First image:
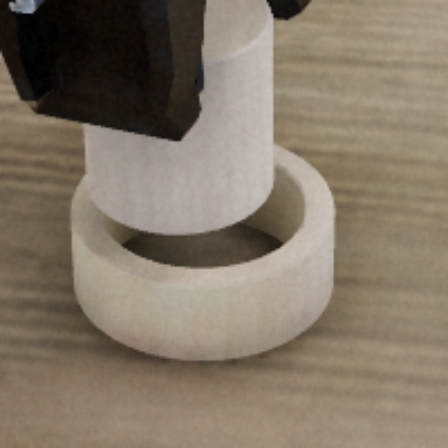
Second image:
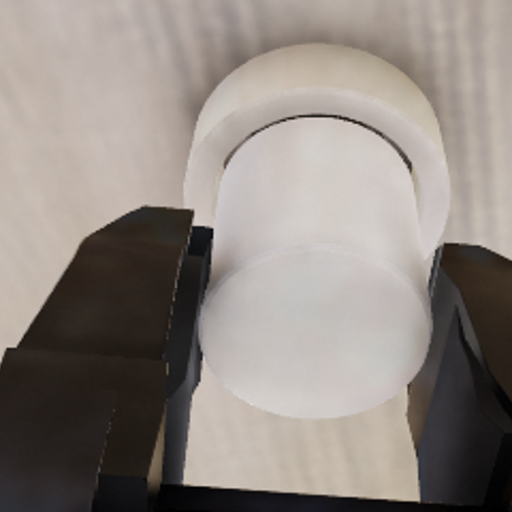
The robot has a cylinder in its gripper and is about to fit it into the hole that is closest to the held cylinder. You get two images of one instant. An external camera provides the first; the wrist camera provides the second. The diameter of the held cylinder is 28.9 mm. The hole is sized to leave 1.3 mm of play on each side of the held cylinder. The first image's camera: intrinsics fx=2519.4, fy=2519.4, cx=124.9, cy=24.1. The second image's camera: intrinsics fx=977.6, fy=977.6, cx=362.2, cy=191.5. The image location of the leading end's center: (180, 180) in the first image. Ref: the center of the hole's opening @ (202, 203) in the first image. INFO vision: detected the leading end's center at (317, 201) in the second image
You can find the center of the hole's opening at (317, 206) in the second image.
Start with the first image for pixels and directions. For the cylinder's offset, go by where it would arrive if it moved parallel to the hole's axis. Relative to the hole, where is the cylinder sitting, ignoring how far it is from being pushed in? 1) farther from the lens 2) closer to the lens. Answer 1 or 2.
1
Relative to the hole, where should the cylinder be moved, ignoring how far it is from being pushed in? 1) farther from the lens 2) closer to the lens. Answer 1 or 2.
2
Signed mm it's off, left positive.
3.4 mm
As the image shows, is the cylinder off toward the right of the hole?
No
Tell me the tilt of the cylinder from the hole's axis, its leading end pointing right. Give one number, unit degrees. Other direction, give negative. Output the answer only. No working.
+1
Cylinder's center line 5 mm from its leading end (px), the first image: (179, 153)
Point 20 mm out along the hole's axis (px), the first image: (201, 96)
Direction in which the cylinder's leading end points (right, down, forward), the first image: [0.04, 0.85, 0.52]
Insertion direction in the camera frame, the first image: [0.02, 0.85, 0.53]
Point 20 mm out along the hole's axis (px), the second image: (317, 290)
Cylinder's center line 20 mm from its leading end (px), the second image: (316, 287)
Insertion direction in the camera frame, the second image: [-0.03, -0.56, 0.82]
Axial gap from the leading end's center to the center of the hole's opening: 3.8 mm
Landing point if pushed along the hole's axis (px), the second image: (317, 187)
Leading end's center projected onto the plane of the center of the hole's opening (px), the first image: (180, 200)
